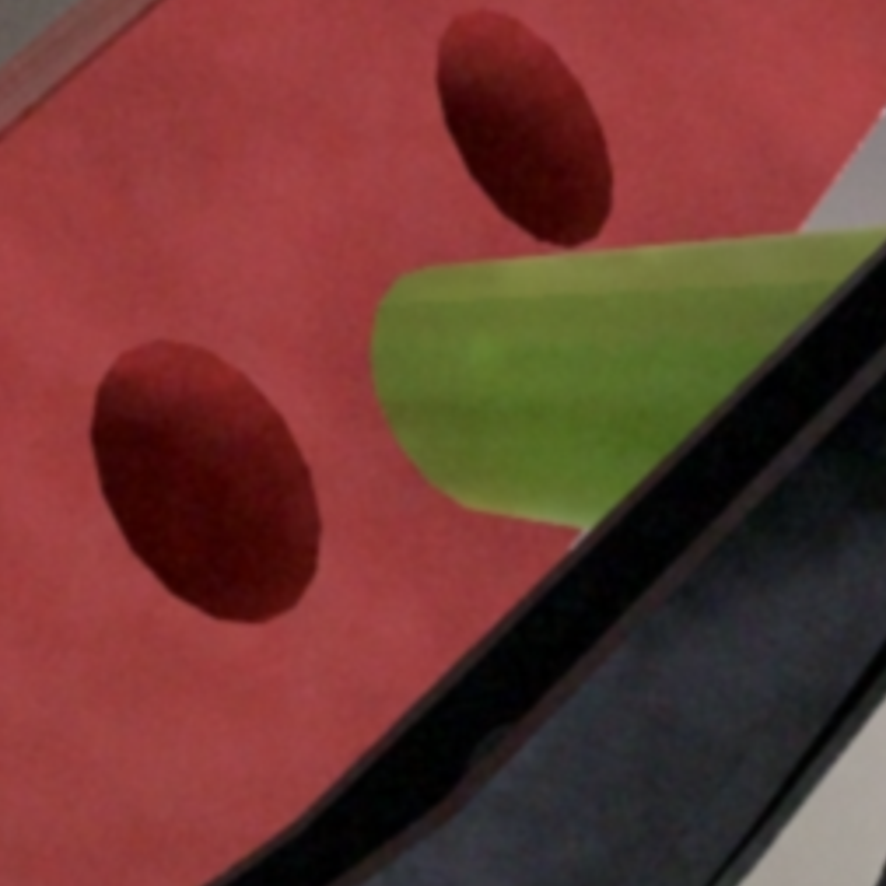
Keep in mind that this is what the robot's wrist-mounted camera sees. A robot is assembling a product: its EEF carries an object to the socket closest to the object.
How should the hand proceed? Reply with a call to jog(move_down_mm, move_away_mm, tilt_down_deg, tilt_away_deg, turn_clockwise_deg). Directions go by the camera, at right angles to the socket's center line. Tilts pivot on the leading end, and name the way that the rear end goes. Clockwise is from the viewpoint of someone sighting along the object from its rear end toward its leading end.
jog(0.7, -0.2, -10, 12, 0)

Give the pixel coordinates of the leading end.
[441, 390]

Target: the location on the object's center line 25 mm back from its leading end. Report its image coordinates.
[674, 400]

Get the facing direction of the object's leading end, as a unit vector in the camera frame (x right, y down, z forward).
[-0.60, 0.06, 0.80]

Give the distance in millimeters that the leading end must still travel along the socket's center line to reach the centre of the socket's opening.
26.4 mm

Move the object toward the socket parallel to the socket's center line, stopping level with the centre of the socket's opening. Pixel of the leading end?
[209, 470]

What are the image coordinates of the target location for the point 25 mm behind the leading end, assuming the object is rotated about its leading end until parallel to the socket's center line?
[723, 292]
